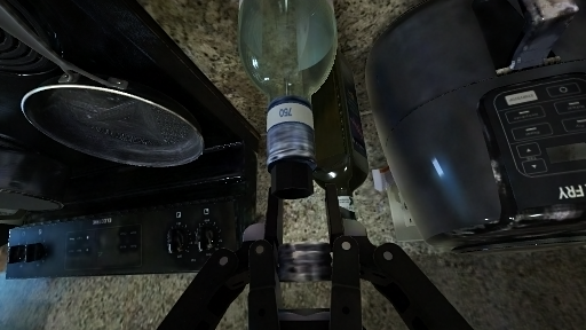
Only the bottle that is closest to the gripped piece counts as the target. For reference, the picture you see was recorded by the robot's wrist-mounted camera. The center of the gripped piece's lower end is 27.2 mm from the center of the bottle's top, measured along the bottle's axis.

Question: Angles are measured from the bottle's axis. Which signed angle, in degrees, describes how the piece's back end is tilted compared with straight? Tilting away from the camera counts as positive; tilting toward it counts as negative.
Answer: -3°
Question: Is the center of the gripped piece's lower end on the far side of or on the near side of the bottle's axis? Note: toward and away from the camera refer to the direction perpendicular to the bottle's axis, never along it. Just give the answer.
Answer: far side
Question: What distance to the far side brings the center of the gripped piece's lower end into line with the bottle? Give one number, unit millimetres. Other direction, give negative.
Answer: -10.4
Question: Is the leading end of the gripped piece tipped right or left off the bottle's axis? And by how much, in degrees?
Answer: right, 1°
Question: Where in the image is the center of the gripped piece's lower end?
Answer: (304, 245)
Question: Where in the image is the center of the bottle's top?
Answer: (292, 193)
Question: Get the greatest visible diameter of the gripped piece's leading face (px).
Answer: 53 px
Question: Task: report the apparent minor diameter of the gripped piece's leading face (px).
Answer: 8 px
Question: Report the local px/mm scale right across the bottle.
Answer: 1.8
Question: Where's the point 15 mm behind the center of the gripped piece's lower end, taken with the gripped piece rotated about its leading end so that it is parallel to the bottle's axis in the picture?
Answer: (305, 275)
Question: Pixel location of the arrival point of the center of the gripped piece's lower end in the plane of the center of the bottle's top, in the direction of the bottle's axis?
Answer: (301, 198)
